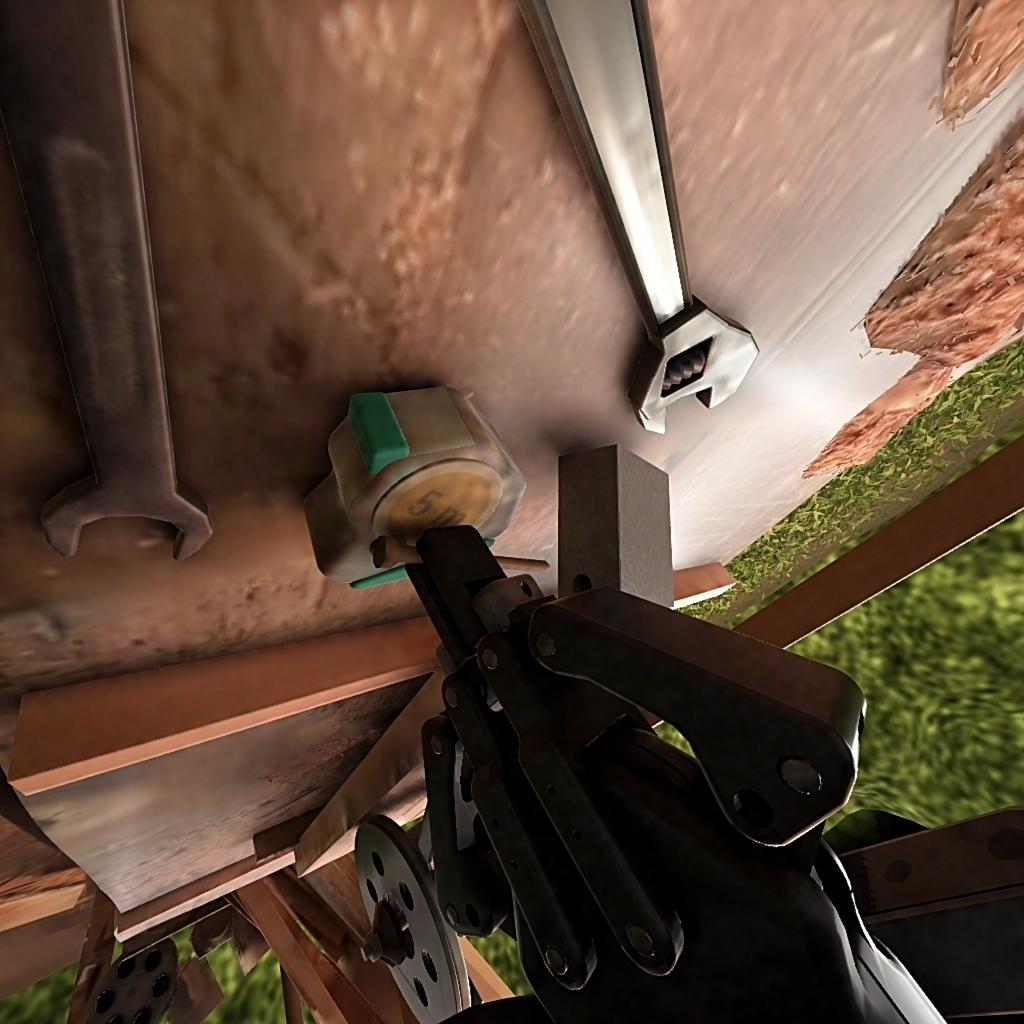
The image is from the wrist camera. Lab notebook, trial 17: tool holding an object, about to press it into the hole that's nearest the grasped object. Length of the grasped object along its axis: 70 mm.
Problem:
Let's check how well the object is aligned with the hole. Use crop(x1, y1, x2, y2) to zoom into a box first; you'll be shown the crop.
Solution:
crop(490, 510, 630, 650)
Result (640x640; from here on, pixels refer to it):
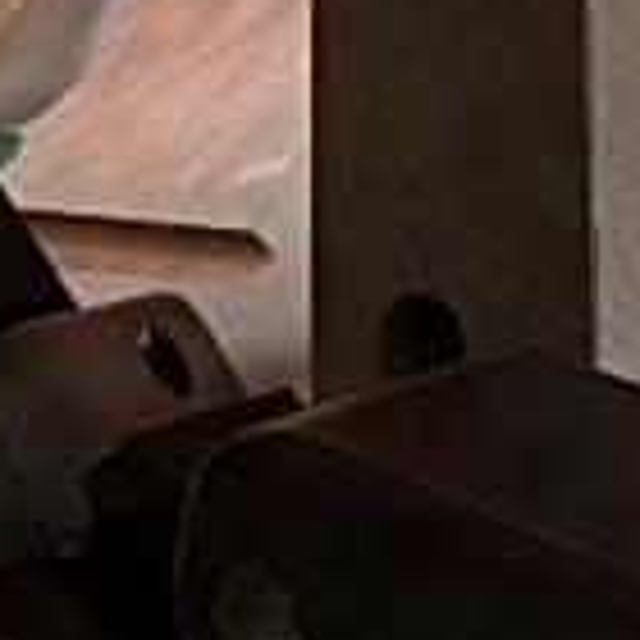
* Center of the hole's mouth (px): [420, 344]
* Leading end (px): [283, 260]
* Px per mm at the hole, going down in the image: 11.0
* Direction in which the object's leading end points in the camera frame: [0.77, 0.14, 0.62]
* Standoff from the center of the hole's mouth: 19.1 mm
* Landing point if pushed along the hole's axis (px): [399, 271]
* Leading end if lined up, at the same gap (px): [303, 339]

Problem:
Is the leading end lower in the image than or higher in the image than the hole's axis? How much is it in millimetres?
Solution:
Higher, 6.6 mm

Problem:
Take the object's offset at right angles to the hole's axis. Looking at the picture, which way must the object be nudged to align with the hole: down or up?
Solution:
Down

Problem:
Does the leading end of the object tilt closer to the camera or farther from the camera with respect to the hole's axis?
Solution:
Closer

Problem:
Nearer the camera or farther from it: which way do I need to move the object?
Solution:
Nearer the camera.
